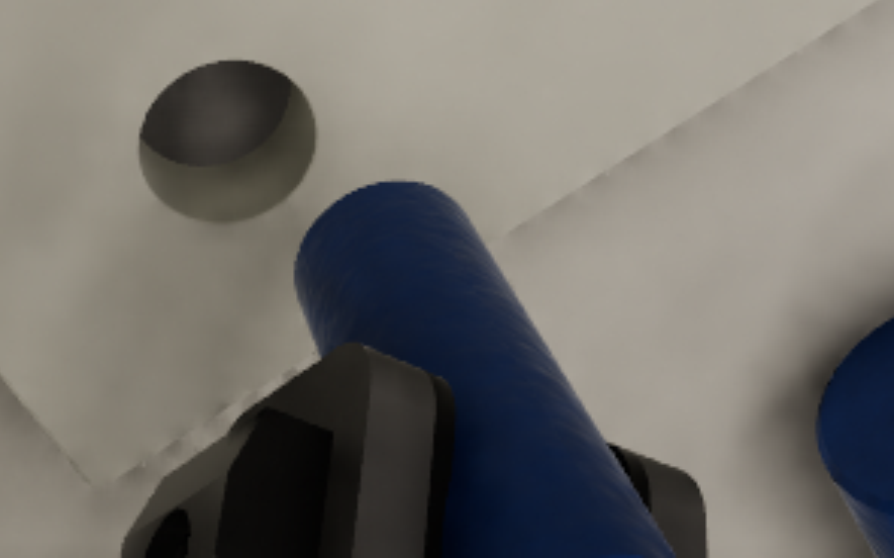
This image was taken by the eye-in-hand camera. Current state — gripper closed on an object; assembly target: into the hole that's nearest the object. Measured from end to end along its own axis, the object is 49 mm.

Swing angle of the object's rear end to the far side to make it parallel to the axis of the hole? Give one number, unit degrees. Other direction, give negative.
-1
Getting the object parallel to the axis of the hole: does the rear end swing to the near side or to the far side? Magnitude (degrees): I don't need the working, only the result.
1 deg to the near side
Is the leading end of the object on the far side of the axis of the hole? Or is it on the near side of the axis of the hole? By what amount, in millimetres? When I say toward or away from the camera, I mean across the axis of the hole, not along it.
3.8 mm to the far side
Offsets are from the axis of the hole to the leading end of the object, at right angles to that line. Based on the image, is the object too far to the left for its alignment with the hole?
No
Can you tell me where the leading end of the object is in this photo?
(385, 262)
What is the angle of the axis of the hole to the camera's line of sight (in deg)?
27
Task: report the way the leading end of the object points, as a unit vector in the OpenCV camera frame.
[-0.26, -0.34, 0.91]
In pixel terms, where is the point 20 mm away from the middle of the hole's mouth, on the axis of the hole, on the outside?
(266, 244)
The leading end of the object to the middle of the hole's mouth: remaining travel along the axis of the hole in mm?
24.0 mm
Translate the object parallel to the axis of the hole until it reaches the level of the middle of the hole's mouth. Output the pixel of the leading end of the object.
(325, 140)
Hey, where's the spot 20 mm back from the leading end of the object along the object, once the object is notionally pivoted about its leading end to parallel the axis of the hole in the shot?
(450, 395)
